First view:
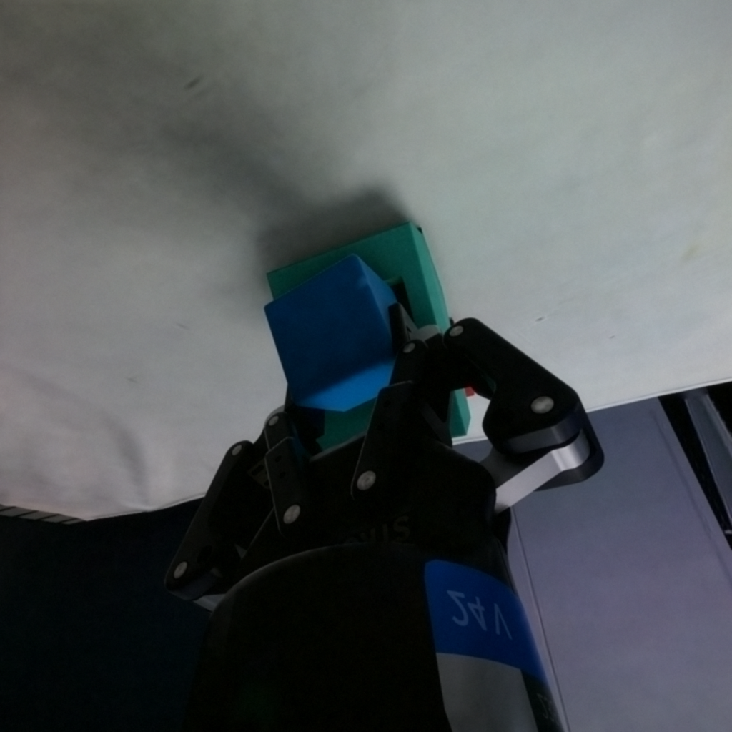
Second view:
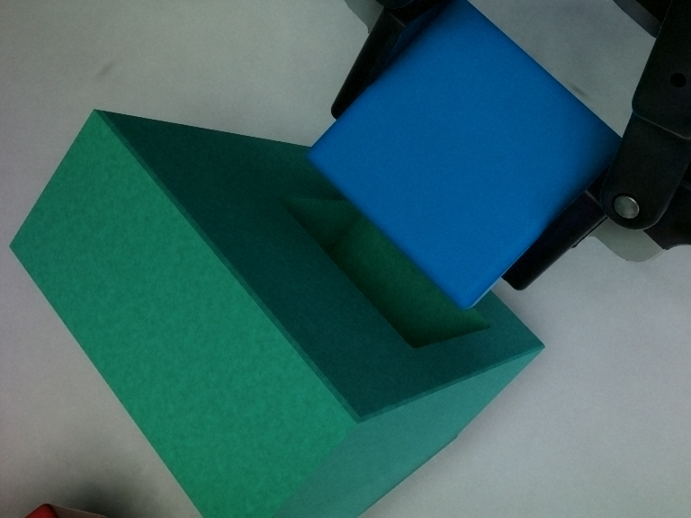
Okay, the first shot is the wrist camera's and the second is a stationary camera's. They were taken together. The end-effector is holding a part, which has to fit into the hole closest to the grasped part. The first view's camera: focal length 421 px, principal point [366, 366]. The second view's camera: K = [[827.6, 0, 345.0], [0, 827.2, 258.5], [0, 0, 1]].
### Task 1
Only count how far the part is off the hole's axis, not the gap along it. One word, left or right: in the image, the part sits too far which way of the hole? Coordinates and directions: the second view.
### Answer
left

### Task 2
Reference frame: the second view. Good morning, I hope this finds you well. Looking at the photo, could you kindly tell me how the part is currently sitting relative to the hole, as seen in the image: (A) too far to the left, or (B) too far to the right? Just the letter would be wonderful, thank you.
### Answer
A

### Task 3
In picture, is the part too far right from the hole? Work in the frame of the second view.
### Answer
No

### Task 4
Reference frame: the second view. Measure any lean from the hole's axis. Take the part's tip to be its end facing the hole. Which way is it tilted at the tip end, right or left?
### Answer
left

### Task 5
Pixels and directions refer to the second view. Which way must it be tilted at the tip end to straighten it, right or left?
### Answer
right

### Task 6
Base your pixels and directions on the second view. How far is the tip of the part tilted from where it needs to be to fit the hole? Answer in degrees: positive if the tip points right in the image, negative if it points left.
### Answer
-3.6°

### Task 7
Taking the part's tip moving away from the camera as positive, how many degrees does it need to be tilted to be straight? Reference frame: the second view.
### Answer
16.2°

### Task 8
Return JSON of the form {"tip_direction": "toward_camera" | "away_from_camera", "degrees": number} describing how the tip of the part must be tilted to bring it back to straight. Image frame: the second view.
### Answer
{"tip_direction": "away_from_camera", "degrees": 16.2}

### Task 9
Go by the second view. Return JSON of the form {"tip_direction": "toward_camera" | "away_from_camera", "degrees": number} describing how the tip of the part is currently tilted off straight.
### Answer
{"tip_direction": "toward_camera", "degrees": 16.2}

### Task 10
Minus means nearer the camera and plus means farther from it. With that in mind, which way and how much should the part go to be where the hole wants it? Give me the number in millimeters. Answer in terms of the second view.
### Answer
+7.2 mm

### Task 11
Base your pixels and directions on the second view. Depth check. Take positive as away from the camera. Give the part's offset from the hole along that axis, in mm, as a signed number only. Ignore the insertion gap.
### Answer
-7.2
